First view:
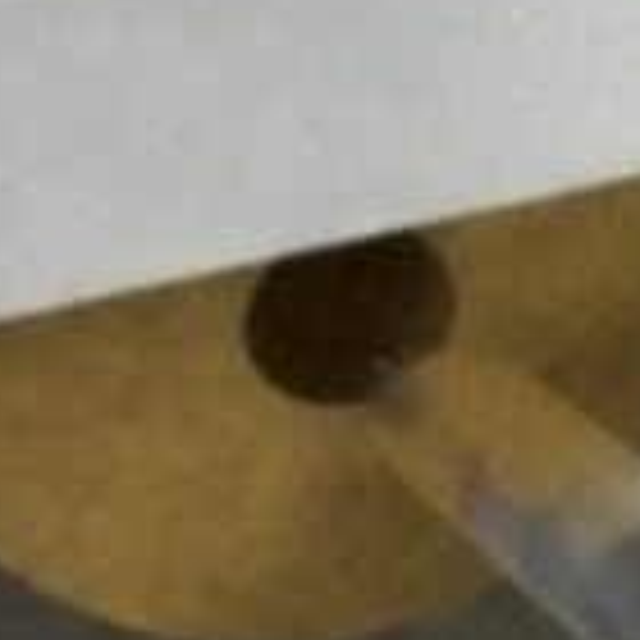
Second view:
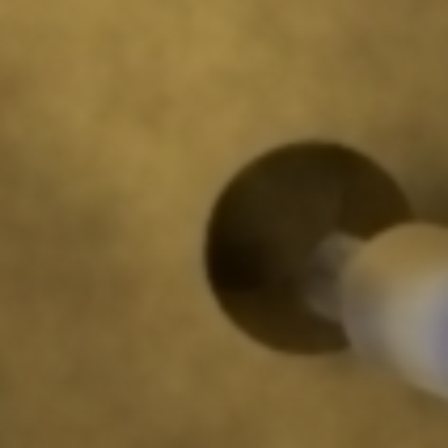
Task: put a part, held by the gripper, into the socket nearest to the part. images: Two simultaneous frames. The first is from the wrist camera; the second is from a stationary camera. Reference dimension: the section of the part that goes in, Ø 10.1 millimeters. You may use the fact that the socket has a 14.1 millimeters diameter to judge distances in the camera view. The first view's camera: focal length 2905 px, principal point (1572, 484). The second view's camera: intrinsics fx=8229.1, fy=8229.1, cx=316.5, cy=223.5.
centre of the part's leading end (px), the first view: (388, 364)
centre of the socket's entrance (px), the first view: (352, 316)
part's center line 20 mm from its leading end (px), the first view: (494, 449)
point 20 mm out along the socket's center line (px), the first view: (458, 467)
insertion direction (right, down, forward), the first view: [-0.60, -0.52, 0.61]
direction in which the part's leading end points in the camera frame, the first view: [-0.62, -0.30, 0.72]
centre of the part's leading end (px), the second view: (322, 267)
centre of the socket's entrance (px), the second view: (311, 248)
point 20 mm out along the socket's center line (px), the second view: (366, 295)
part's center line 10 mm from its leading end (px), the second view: (387, 291)
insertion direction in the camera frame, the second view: [-0.17, -0.14, 0.97]
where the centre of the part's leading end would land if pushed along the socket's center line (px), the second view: (305, 253)
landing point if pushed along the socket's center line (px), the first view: (357, 319)
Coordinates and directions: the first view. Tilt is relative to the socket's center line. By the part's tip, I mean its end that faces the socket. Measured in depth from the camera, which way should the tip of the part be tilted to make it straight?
Toward the camera
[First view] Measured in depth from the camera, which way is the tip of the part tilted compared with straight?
Away from the camera
